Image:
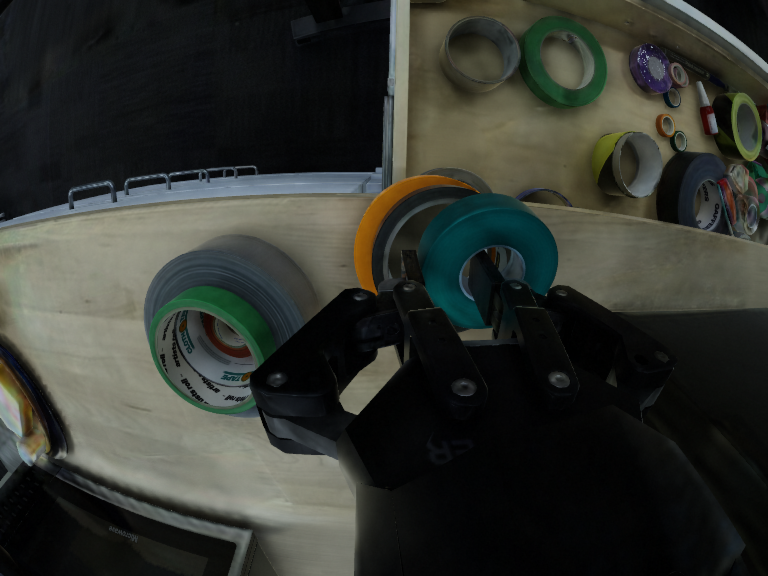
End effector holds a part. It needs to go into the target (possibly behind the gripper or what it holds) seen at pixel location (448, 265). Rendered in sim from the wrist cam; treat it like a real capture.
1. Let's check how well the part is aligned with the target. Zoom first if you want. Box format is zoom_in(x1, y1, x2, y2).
zoom_in(300, 110, 590, 400)
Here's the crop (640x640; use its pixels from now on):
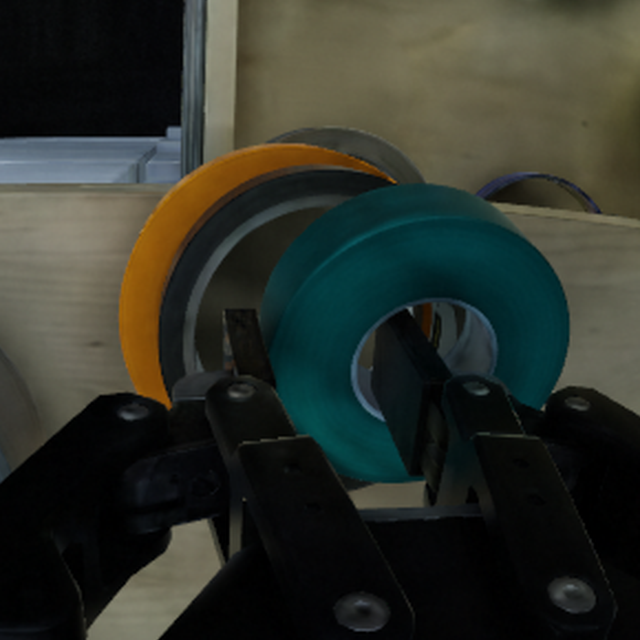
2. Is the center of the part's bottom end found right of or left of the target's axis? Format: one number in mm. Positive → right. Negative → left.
14.6
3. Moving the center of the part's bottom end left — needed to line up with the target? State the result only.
Yes
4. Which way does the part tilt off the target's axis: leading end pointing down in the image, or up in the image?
Up
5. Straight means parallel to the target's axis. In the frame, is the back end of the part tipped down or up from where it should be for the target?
down
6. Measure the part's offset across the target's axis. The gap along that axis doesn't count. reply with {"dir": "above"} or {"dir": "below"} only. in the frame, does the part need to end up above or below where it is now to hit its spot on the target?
{"dir": "below"}
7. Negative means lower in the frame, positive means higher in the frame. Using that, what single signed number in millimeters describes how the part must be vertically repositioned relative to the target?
-12.4 mm
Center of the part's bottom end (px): [404, 320]
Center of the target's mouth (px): [328, 342]
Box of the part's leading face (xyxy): [258, 182, 538, 435]
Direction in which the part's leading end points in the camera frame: [-0.02, -0.59, 0.81]
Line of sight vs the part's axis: 35°
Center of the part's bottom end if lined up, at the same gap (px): [343, 368]
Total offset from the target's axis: 19.1 mm
